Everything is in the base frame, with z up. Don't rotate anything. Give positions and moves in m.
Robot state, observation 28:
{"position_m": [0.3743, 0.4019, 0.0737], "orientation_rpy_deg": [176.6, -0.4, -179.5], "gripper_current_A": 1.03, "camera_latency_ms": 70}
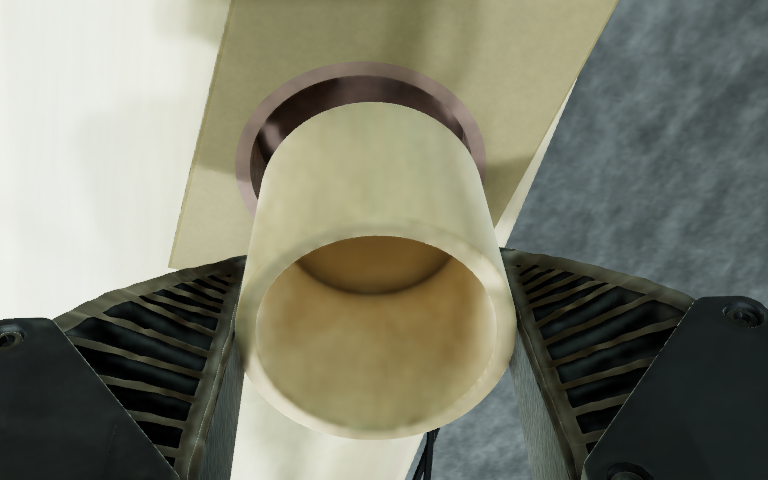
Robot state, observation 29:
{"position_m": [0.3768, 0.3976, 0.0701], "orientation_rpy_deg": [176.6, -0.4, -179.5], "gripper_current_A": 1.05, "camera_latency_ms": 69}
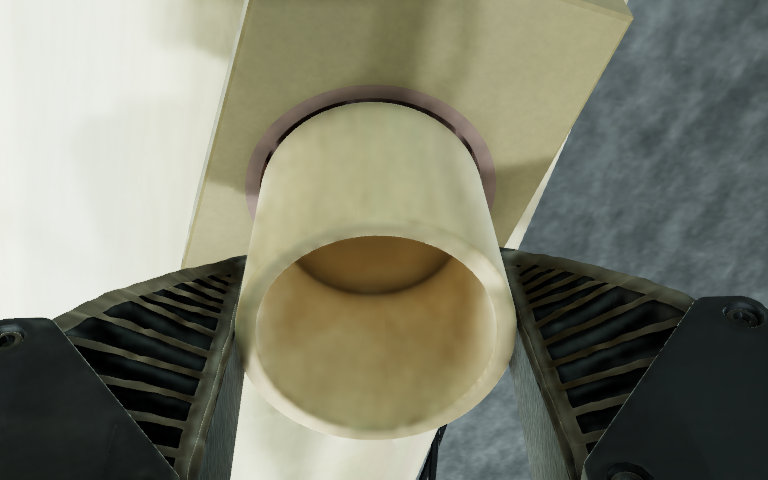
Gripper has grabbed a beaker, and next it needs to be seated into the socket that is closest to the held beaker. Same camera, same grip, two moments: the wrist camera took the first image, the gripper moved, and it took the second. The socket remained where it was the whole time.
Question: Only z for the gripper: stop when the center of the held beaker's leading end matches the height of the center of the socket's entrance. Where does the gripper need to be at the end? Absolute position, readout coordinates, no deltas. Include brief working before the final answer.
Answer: Now at [0.3768, 0.3976, 0.0701]
Move by [0.0000, 0.0000, -0.0051]
x: 0.3768 + 0.0000 = 0.3768
y: 0.3976 + 0.0000 = 0.3976
z: 0.0701 - 0.0051 = 0.0650
=> [0.3768, 0.3976, 0.0650]
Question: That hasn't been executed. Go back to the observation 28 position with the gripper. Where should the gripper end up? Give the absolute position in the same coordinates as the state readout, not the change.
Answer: [0.3743, 0.4019, 0.0737]
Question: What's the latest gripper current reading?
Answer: 1.05 A
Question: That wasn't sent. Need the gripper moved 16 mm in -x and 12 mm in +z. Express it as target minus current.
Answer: [-0.0160, 0.0000, 0.0120]
